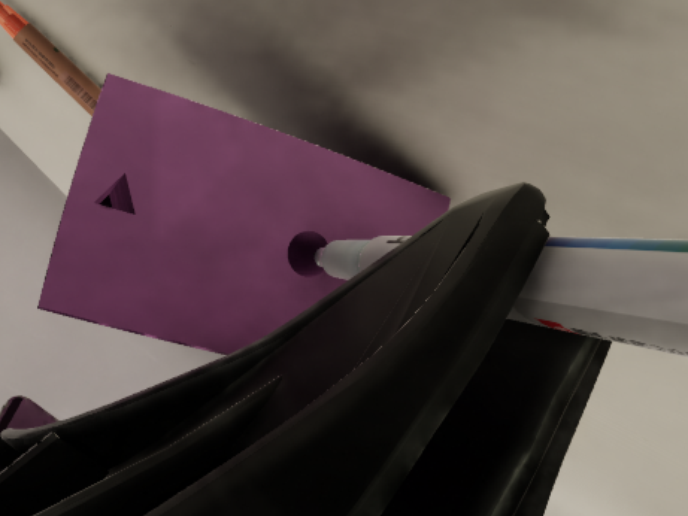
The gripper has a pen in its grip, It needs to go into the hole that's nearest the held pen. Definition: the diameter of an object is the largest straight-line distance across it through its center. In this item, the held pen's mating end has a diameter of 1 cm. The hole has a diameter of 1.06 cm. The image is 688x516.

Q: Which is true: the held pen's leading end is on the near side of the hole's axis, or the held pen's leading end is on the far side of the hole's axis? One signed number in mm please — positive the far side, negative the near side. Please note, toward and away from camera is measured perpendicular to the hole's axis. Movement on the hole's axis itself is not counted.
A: 1.8
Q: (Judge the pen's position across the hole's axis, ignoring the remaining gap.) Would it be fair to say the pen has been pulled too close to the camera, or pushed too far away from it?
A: pushed
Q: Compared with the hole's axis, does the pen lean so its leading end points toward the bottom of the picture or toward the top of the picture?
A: up
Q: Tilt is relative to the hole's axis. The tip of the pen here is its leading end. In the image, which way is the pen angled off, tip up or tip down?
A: Tip up
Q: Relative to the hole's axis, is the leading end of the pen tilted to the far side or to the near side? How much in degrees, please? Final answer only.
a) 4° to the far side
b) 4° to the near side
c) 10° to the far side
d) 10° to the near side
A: a
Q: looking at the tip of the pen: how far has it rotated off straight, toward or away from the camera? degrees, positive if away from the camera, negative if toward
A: +4°
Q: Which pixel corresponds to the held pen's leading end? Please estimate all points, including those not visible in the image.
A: (317, 256)
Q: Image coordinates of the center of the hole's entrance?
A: (309, 253)
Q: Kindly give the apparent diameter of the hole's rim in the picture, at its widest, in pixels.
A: 46 px
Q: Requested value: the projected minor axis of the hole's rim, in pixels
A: 42 px
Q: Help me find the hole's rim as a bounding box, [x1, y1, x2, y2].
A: [287, 231, 329, 277]
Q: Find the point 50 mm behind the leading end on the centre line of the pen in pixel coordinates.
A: (432, 268)
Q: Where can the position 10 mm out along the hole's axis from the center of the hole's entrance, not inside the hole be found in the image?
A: (327, 252)
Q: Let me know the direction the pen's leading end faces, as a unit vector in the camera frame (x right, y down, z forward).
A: [-0.33, -0.08, 0.94]
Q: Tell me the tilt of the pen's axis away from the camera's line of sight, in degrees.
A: 21°
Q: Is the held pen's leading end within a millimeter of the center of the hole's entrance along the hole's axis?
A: yes
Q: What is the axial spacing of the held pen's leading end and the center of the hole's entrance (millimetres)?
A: 0.5 mm
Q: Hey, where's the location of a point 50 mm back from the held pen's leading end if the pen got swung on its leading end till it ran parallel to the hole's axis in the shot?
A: (448, 249)
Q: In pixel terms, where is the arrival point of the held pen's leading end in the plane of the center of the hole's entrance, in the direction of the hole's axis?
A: (316, 256)
